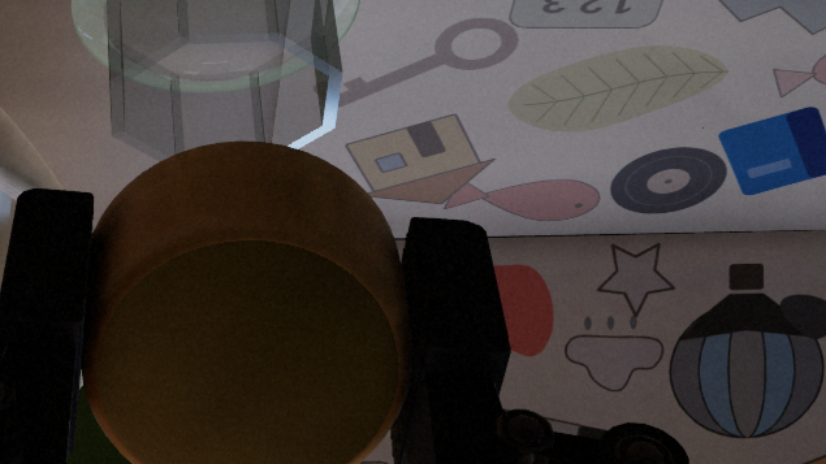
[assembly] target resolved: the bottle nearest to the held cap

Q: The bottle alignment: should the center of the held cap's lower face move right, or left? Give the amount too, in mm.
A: 0.0 mm
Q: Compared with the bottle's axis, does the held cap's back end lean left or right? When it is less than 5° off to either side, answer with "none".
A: none
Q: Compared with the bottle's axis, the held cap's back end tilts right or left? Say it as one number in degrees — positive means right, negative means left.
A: -1
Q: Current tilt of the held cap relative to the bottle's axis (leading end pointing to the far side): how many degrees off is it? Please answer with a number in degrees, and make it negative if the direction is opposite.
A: 29
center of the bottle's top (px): (225, 104)
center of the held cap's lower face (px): (241, 281)
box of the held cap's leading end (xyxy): [82, 138, 400, 415]
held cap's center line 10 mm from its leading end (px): (245, 335)
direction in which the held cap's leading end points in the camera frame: [0.00, -0.38, 0.92]
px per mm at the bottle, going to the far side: 5.5
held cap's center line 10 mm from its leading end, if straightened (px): (249, 371)
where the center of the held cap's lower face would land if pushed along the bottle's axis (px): (226, 106)
